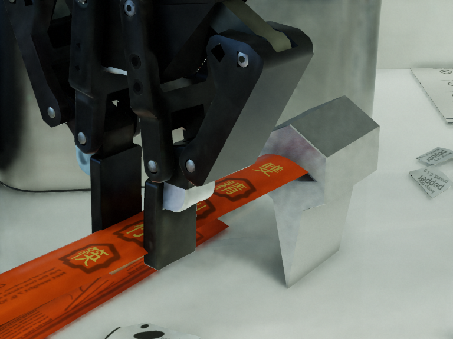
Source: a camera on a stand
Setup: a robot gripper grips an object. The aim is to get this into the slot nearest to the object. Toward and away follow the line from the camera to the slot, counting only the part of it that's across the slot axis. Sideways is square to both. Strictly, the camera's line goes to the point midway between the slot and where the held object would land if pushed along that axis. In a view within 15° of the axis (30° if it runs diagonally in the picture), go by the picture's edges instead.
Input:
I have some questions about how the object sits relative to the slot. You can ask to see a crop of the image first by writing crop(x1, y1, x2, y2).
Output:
crop(160, 80, 360, 280)
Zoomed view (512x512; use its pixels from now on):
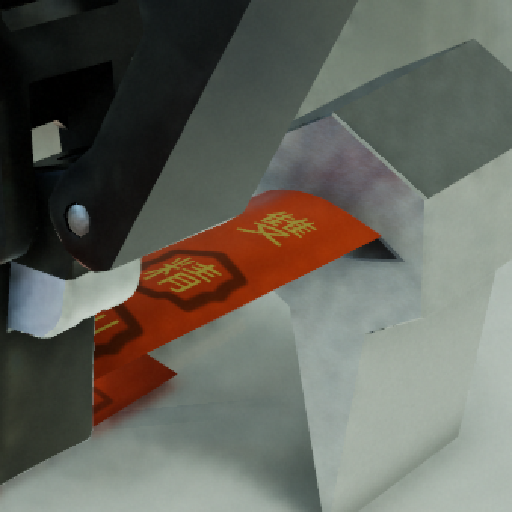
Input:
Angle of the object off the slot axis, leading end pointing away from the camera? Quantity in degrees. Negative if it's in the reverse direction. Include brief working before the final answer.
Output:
If it were straight, the object would be seen about 41° from end-on
It's seen about 43° from end-on
Its back end leans 43 - 41 = 2° farther from the camera, so its leading end points closer to the camera
Answer: -2
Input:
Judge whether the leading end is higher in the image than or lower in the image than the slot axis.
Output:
Higher
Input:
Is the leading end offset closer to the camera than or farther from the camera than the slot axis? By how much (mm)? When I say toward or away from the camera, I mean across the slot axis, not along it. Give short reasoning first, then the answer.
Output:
Leading end at [325, 211], slot at [330, 232]
Gap along the axis ≈ 2.9 mm
Pushed straight in, it lands at [334, 205]
Its miss has a component of 17.1 px closer to the camera
Scale that way ≈ 4.1 px/mm
Offset = 17.1 / 4.1 = 4.2 mm
Answer: Closer, 4.2 mm
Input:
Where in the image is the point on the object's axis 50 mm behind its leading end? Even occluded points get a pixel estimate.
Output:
[141, 298]
